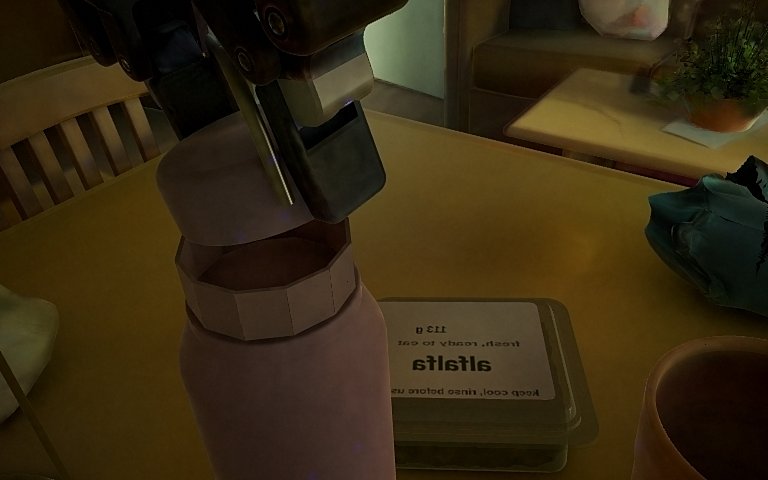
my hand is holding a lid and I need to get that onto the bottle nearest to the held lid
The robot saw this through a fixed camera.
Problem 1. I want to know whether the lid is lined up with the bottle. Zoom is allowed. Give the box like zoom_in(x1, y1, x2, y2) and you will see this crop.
zoom_in(10, 0, 380, 370)
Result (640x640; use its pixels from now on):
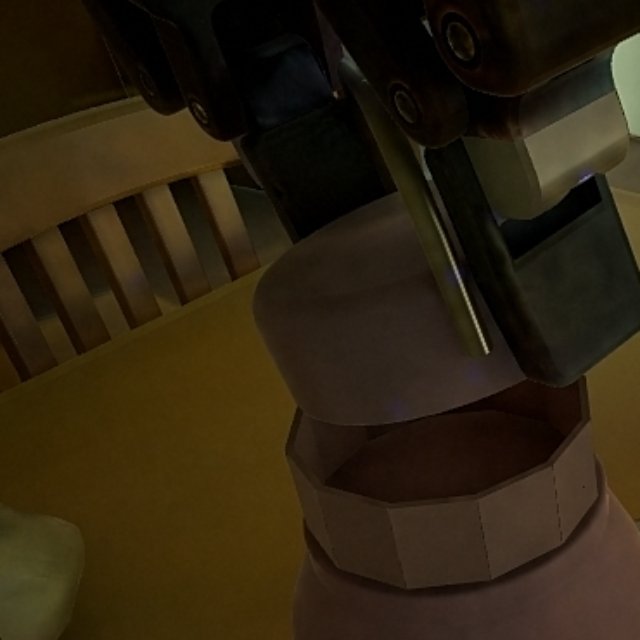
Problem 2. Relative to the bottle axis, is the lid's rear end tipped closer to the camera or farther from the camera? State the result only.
farther
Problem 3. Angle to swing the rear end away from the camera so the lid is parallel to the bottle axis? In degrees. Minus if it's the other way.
-8
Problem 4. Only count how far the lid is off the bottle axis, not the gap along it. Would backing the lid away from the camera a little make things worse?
Yes
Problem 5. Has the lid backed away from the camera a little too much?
Yes
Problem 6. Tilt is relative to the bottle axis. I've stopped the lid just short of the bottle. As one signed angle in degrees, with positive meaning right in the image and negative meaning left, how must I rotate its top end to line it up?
12°
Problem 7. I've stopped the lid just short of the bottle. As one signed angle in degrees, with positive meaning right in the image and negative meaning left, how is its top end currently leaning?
-12°
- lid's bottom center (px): (462, 330)
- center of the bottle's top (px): (440, 411)
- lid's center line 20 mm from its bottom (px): (417, 222)
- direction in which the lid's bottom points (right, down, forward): [0.28, 0.83, 0.48]
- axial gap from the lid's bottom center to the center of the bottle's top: 13.7 mm
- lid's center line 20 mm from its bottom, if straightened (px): (443, 221)
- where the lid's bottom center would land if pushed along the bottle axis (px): (473, 396)
